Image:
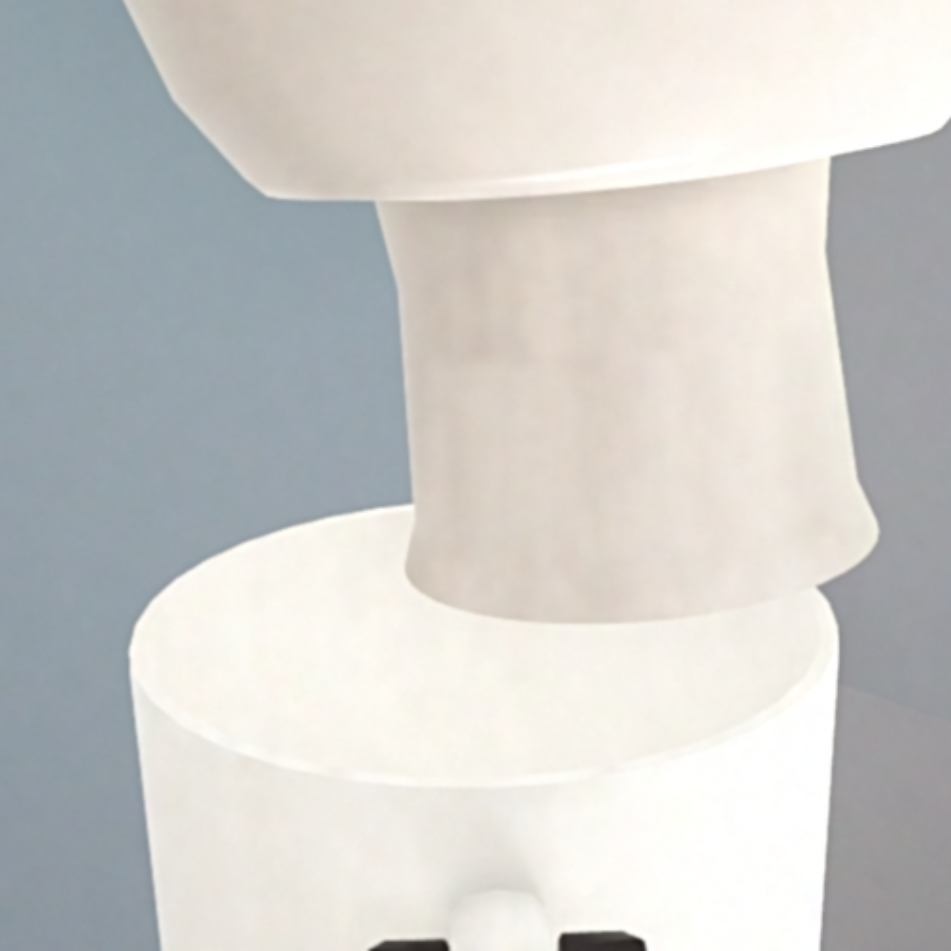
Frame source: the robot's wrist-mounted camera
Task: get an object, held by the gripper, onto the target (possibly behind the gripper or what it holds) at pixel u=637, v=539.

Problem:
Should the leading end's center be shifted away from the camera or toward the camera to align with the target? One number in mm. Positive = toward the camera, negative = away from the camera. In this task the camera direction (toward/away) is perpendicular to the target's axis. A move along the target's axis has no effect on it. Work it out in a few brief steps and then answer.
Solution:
Leading end at (483, 613), target at (637, 539)
Gap along the axis ≈ 7.4 mm
Pushed straight on, it lands at (478, 557)
Its miss has a component of 2.1 px toward the camera
Scale that way ≈ 2.31 px/mm
Offset = 2.1 / 2.31 = 0.9 mm
Final answer: -0.9
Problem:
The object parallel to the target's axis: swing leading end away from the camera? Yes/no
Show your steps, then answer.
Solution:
Leading end at (483, 613)
30 mm back along its center line: (489, 836)
If it were straight, that would be at (507, 841)
The difference has a component of 6.0 px away from the camera
At about 3.65 px/mm, that's 6.0 / 3.65 = 1.6 mm
Its back end leans asin(1.6 / 30) = 3° that way, so its leading end points toward the camera
Final answer: yes
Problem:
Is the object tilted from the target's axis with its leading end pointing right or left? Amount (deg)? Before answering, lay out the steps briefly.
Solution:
Leading end at (483, 613)
30 mm back along its center line: (489, 836)
If it were straight, that would be at (507, 841)
The difference has a component of 18.8 px left
At about 7.58 px/mm, that's 18.8 / 7.58 = 2.5 mm
Its back end leans asin(2.5 / 30) = 5° that way, so its leading end points right
Final answer: 5° right
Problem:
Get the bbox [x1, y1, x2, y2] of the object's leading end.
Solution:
[129, 500, 835, 787]
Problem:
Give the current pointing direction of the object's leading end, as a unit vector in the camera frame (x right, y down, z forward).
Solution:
[-0.02, -1.00, -0.05]
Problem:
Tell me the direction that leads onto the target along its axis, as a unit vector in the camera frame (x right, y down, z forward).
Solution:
[-0.10, -0.99, 0.01]
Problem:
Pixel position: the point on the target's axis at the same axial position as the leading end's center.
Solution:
(643, 595)
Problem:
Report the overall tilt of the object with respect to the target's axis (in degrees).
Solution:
6
